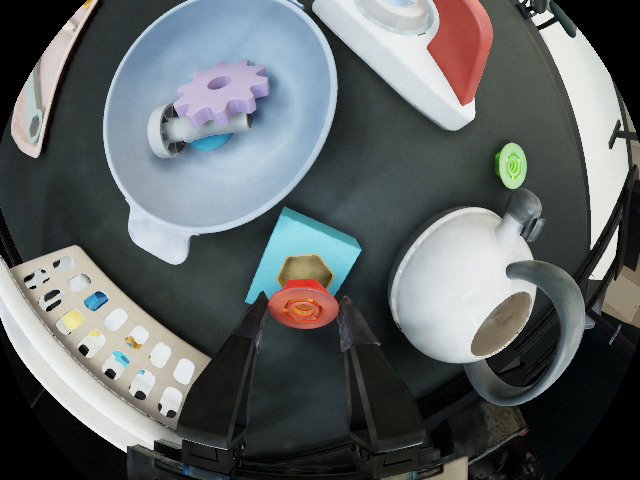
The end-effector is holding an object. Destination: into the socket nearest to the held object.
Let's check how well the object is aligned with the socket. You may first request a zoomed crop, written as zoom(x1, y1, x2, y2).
zoom(240, 210, 350, 320)
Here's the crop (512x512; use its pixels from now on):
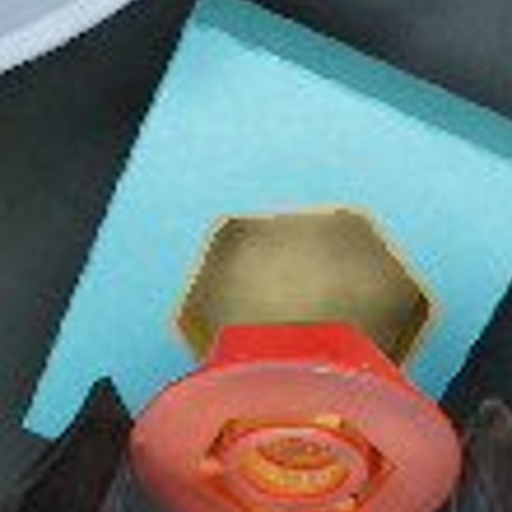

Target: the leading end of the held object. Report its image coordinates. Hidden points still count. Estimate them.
(298, 388)

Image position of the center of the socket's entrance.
(303, 316)

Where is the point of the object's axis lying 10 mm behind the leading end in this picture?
(294, 456)

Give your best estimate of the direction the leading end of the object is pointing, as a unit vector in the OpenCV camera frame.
[-0.01, -0.60, 0.80]

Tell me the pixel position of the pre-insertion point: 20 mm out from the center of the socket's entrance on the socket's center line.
(300, 400)

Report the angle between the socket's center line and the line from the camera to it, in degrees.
30 degrees

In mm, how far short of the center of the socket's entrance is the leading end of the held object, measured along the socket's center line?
17.4 mm

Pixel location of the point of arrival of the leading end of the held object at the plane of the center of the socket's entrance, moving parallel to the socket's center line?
(300, 317)

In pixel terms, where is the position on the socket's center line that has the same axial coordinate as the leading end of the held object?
(300, 388)

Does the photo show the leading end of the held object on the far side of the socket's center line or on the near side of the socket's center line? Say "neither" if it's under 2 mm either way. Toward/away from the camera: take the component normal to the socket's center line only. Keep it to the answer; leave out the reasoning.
neither

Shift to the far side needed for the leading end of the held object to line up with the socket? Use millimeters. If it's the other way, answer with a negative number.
0.0

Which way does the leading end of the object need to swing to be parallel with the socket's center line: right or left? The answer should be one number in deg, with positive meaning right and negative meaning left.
-1

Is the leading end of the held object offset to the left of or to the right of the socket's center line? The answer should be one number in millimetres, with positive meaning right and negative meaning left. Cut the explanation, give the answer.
-0.3

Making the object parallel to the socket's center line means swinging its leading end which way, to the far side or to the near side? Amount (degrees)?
Far side, 17 degrees

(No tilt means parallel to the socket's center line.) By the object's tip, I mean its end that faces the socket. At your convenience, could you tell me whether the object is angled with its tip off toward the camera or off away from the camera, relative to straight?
Toward
